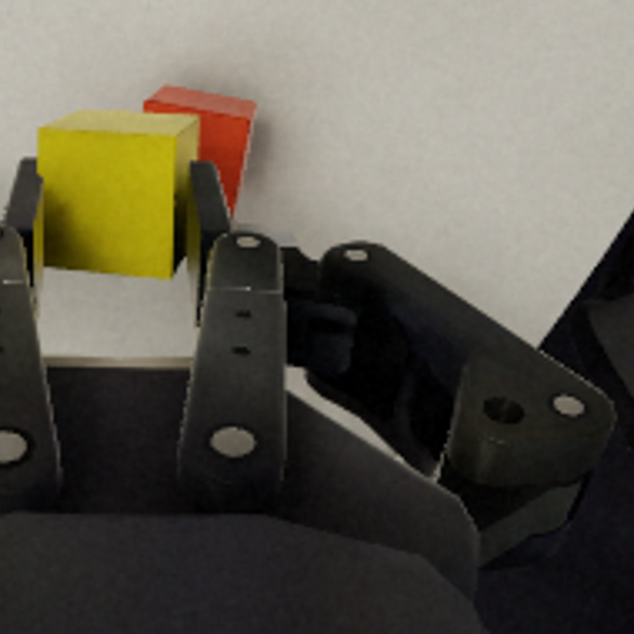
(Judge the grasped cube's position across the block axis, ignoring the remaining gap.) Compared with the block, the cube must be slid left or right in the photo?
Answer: Right
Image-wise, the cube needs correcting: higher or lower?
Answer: Lower
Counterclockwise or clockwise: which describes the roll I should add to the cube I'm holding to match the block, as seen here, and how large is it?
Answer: Clockwise, 7.9°.
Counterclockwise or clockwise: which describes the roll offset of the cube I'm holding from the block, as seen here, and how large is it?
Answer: Counterclockwise, 7.9°.
